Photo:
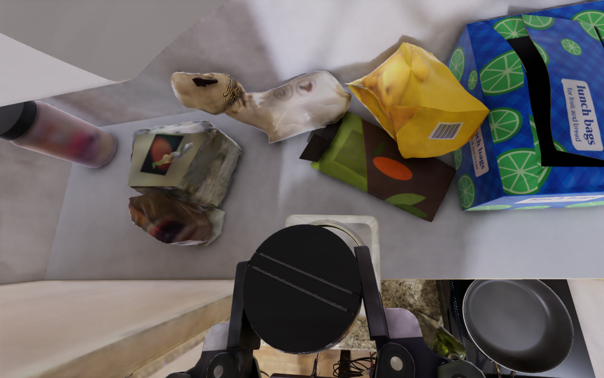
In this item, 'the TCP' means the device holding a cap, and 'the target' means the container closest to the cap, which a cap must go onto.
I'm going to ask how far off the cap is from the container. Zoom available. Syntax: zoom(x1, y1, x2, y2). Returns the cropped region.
zoom(160, 128, 410, 378)
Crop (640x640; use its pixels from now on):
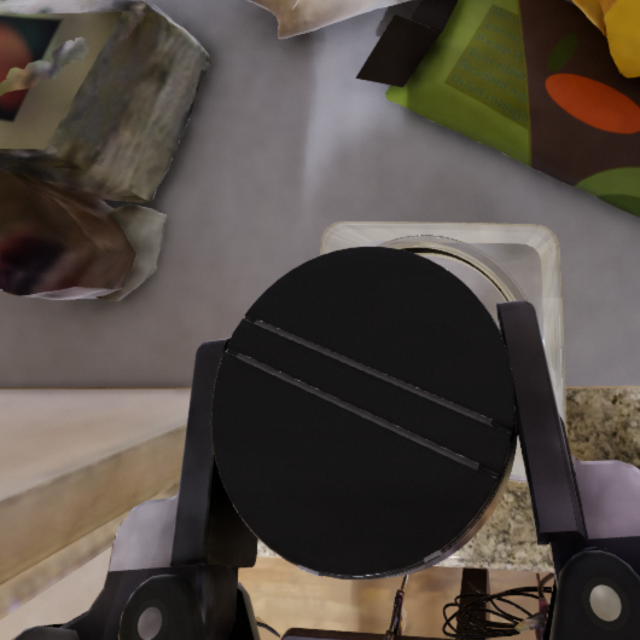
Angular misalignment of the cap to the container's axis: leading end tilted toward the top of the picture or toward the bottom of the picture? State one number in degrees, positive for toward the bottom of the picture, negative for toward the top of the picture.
20.2
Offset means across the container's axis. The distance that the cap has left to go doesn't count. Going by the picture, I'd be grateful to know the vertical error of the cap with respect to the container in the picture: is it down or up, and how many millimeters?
Down, 10 mm
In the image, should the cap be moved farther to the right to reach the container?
Yes
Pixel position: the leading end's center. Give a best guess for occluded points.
[377, 409]
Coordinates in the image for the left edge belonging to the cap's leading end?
[251, 405]
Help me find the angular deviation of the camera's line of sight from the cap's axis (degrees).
16.1
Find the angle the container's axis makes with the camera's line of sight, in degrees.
8.1
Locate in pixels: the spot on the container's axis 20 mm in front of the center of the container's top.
[405, 362]
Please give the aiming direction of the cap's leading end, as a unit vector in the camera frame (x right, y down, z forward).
[0.22, 0.56, 0.80]
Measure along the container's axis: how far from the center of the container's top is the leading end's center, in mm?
Can't tell exactly from nearly end-on: roughly 1 to 16 mm. A look from the side would settle it.
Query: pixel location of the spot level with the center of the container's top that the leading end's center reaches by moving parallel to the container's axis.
[387, 400]
